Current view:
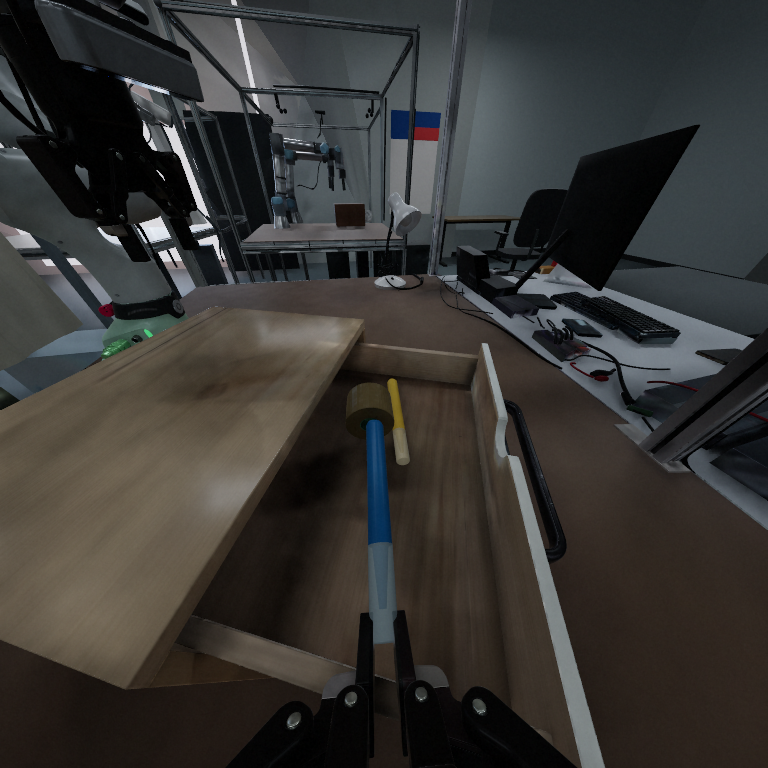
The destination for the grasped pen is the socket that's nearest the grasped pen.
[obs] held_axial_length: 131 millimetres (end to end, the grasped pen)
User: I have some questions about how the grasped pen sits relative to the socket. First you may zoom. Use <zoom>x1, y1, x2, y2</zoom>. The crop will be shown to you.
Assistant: <zoom>320, 370, 420, 470</zoom>
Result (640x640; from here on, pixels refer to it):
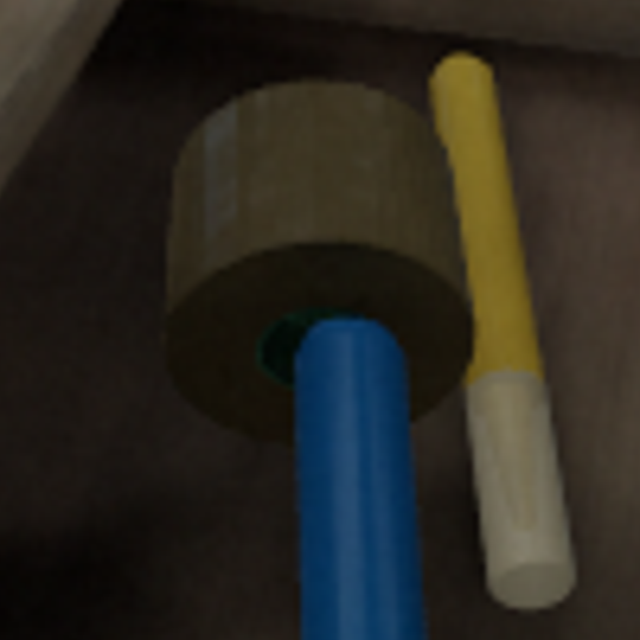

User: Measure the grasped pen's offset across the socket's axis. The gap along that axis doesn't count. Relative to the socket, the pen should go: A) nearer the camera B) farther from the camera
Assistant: B

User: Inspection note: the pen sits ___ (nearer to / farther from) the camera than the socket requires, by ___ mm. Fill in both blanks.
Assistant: Nearer to, 12.2 mm

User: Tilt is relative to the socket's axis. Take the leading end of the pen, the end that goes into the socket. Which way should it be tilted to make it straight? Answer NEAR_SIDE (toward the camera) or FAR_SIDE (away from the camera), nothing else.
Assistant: FAR_SIDE

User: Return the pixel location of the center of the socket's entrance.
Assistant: [321, 350]

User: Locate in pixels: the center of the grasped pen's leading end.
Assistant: [348, 341]

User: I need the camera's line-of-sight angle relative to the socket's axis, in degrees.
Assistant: 49 degrees

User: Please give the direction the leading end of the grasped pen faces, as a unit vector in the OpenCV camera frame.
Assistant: [-0.06, -0.69, 0.72]

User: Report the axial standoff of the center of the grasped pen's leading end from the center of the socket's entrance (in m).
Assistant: 0.0092 m

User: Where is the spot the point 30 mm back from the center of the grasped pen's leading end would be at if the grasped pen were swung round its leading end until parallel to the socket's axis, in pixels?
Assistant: [359, 526]
